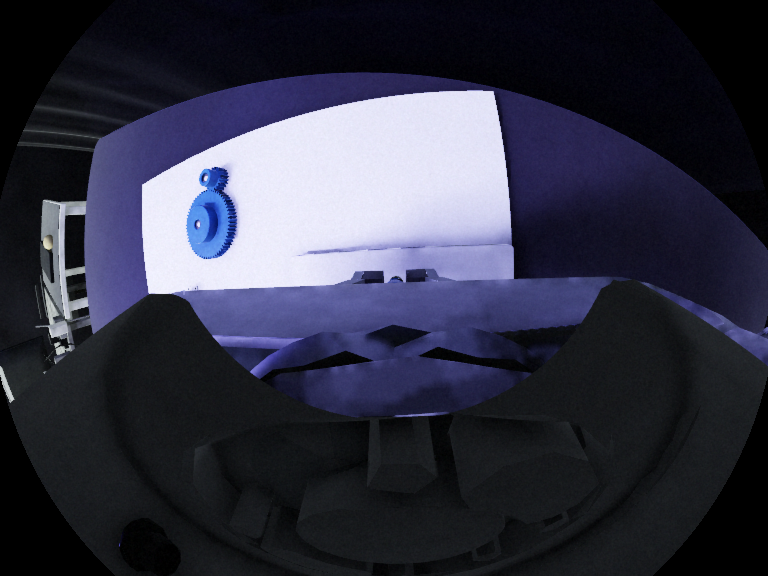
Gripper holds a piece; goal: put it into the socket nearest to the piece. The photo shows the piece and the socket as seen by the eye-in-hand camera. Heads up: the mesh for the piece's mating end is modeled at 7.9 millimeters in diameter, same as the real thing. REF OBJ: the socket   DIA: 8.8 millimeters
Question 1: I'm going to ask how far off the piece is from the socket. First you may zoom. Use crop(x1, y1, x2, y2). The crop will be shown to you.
crop(340, 230, 440, 330)
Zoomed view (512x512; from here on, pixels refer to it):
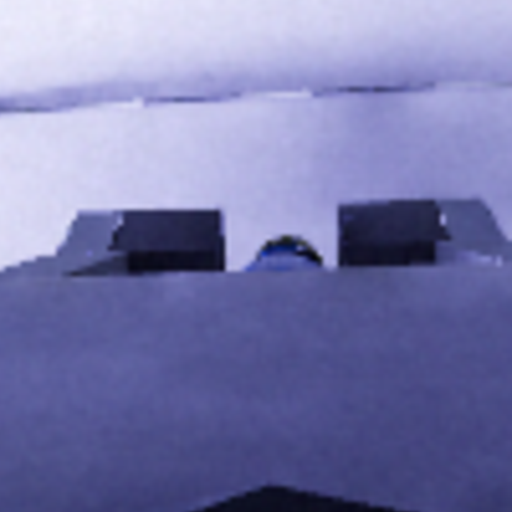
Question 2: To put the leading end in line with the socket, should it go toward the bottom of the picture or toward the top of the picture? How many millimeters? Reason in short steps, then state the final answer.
Leading end at (287, 275), socket at (288, 272)
Gap along the axis ≈ 12.0 mm
Pushed straight in, it lands at (302, 259)
Its miss has a component of 13.1 px toward the top of the picture
Scale that way ≈ 8.04 px/mm
Offset = 13.1 / 8.04 = 1.6 mm
=> 1.6 mm down
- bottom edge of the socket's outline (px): (288, 308)
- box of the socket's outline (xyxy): [253, 236, 324, 307]
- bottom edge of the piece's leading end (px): (286, 309)
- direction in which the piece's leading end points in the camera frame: [0.06, -0.21, 0.98]
